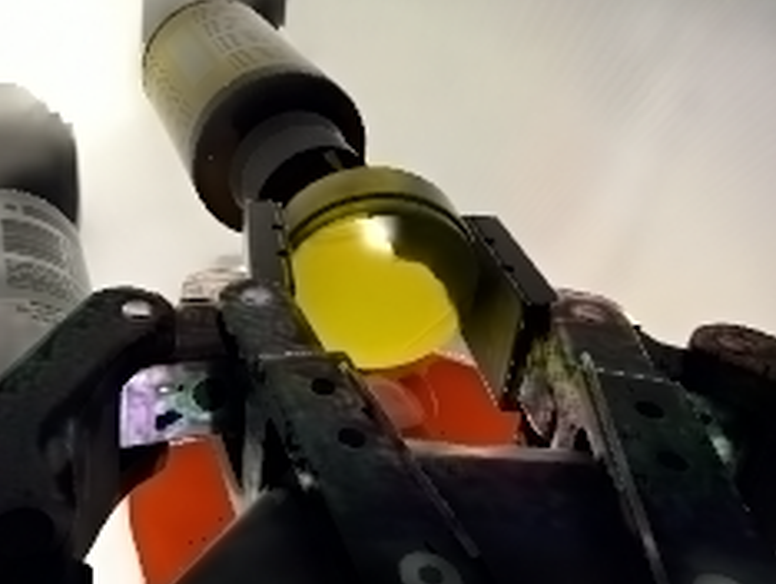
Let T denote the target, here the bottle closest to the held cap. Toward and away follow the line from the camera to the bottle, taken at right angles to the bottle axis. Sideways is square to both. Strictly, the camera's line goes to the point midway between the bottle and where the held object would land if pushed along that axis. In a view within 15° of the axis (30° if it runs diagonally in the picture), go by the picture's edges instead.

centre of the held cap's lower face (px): x=364, y=251
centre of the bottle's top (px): x=315, y=203
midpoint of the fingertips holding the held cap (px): x=363, y=251
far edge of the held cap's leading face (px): x=410, y=313
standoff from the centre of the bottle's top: 34.2 mm
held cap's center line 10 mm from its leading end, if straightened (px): x=386, y=277
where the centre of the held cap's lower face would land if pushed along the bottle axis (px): x=305, y=177
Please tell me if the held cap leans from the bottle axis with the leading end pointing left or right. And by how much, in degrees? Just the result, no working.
13° right
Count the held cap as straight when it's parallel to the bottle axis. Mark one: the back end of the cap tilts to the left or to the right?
left
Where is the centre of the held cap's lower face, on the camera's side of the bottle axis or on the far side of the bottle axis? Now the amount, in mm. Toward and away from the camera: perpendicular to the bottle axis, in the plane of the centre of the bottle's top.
8.1 mm to the camera's side
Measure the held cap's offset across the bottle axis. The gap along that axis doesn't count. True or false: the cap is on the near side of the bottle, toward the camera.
True
